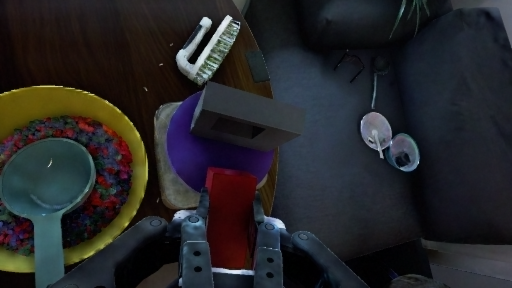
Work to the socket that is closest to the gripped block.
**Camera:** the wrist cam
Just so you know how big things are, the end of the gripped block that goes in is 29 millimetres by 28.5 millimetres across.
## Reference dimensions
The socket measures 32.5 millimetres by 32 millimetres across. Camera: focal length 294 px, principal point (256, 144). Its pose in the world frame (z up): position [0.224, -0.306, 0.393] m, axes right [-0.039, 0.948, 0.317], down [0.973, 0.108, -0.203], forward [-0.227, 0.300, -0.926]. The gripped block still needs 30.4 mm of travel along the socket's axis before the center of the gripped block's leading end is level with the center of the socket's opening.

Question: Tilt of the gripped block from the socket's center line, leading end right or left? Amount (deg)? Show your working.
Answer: Leading end at (231, 172)
50 mm back along its center line: (220, 244)
If it were straight, that would be at (218, 249)
The difference has a component of 1.8 px right
At about 1.53 px/mm, that's 1.8 / 1.53 = 1.2 mm
Its back end leans asin(1.2 / 50) = 1° that way, so its leading end points left
Answer: 1 deg left

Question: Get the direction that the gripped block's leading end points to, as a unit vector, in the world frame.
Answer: [-0.96, 0.03, 0.27]

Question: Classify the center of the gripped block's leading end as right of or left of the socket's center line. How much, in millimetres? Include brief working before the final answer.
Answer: Leading end at (231, 172), socket at (236, 129)
Gap along the axis ≈ 30.4 mm
Pushed straight in, it lands at (239, 129)
Its miss has a component of 2.4 px right
Scale that way ≈ 1.43 px/mm
Offset = 2.4 / 1.43 = 1.7 mm
Answer: 1.7 mm right

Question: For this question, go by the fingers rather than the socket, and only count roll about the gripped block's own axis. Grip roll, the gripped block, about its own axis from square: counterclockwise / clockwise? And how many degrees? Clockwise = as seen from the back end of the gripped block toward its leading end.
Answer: 9 deg clockwise

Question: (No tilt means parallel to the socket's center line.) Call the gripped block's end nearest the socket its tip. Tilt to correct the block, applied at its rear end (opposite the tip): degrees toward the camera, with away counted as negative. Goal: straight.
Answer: 16°

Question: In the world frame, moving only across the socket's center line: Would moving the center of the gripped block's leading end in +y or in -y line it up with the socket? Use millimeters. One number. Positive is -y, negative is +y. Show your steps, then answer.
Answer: Move right ≈ -1.7 mm, along [0.12, 0.97, 0.21]
Move away from the camera ≈ 0.1 mm, along [0.03, 0.21, -0.98]
y: -1.7 × 0.97 + 0.1 × 0.21 = -1.6 mm
Answer: 1.6

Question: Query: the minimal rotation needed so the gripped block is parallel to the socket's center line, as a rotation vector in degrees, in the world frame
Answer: [-2, -15, -5]

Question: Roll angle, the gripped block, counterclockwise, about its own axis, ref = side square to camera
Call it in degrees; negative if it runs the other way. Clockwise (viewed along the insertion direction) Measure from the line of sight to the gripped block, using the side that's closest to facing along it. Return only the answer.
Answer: -13
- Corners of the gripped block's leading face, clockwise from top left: (208, 166), (247, 171), (258, 178), (213, 172)
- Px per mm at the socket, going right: 1.4
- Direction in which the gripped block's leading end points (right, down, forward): [0.15, -0.99, -0.02]
